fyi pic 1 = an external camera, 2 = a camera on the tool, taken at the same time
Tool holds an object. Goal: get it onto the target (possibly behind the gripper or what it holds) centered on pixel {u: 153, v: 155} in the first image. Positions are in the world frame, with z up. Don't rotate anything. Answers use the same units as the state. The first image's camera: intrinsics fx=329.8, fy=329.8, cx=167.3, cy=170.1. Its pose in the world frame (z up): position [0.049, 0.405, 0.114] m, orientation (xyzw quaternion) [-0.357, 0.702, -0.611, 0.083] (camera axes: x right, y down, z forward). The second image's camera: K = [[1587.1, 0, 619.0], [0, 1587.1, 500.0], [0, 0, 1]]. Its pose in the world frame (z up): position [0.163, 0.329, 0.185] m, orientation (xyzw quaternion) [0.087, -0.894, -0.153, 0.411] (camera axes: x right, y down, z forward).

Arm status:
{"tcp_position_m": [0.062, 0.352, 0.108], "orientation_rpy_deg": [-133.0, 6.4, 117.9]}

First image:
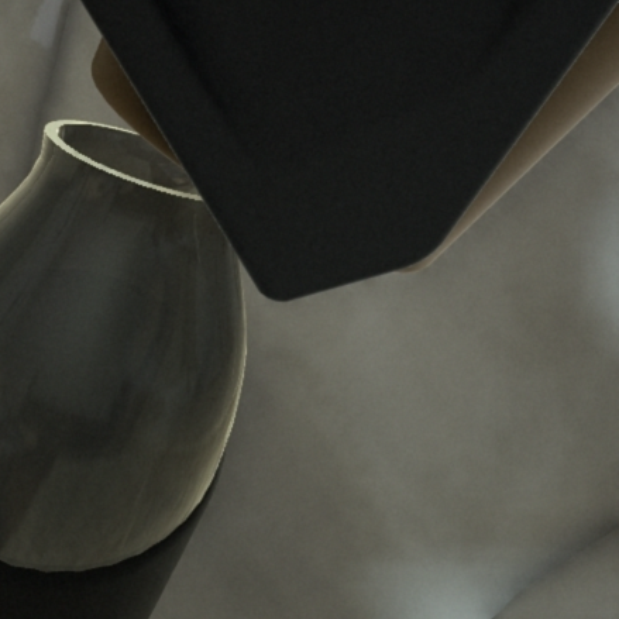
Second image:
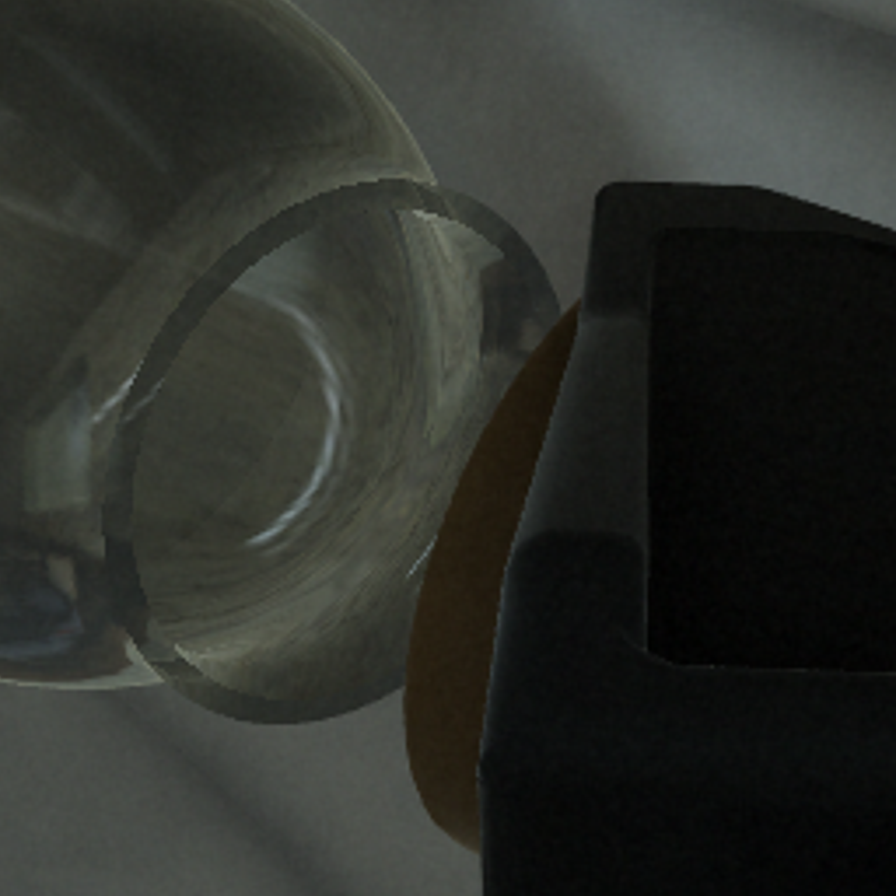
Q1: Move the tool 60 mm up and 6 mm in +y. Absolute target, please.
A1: [0.062, 0.358, 0.168]
